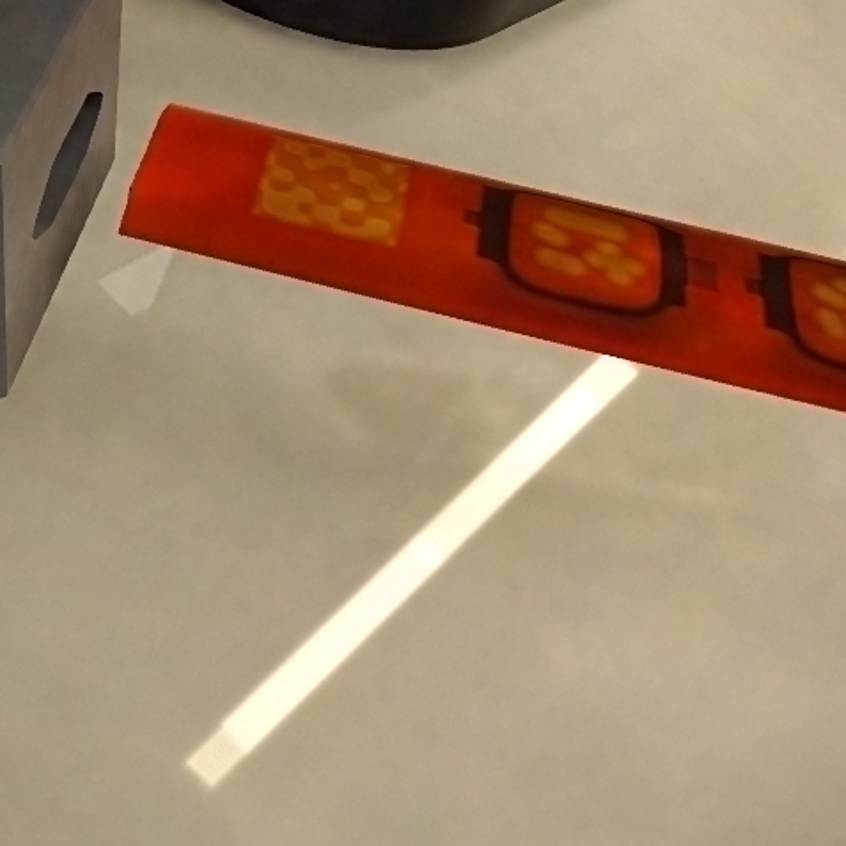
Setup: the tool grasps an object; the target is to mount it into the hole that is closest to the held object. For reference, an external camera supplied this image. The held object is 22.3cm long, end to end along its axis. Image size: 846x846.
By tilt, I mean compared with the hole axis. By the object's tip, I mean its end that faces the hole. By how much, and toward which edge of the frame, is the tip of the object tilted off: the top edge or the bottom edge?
2° toward the top edge

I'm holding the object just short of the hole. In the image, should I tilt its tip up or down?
Down

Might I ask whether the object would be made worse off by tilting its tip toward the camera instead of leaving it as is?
Yes

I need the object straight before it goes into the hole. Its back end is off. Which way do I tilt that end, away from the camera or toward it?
Toward the camera.

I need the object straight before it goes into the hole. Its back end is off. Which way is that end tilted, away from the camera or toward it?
Away from the camera.

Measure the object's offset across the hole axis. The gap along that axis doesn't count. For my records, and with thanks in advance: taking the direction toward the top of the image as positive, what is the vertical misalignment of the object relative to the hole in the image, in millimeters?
+1.2 mm
